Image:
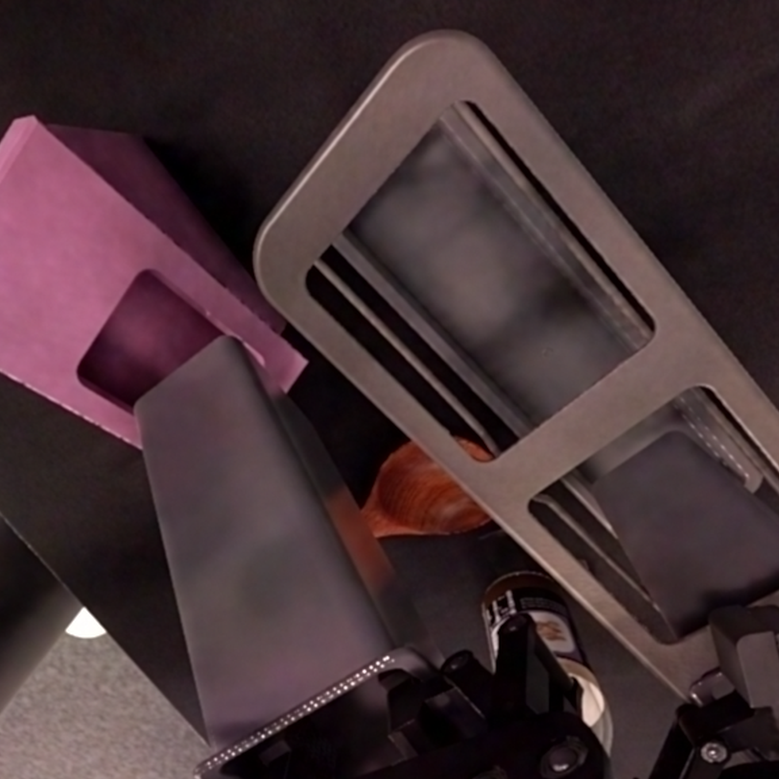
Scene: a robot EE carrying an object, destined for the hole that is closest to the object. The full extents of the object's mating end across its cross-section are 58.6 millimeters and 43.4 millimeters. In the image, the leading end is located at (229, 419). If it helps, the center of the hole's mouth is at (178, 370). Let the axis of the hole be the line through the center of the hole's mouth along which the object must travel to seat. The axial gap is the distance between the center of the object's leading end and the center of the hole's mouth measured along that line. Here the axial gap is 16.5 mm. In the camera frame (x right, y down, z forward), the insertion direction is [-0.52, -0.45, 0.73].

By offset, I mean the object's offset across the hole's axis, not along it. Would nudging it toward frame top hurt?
No

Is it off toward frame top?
No

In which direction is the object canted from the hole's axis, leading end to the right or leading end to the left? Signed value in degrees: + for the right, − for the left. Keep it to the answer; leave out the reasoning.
11

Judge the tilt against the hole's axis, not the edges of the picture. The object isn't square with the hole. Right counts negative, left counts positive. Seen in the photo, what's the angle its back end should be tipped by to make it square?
-11°

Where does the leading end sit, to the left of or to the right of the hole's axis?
Right

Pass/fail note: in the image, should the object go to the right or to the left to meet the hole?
To the left

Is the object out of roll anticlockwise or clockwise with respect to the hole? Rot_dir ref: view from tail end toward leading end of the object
Clockwise

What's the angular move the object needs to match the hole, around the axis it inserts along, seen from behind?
9 degrees counterclockwise

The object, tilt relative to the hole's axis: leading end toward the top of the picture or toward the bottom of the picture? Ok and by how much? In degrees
16° up

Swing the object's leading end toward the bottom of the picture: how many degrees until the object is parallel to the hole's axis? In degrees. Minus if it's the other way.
16

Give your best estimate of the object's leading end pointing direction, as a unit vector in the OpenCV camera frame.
[-0.32, -0.71, 0.63]

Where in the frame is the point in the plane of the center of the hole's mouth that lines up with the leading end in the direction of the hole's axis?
(209, 404)

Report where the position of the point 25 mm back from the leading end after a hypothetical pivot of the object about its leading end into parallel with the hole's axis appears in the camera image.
(262, 445)
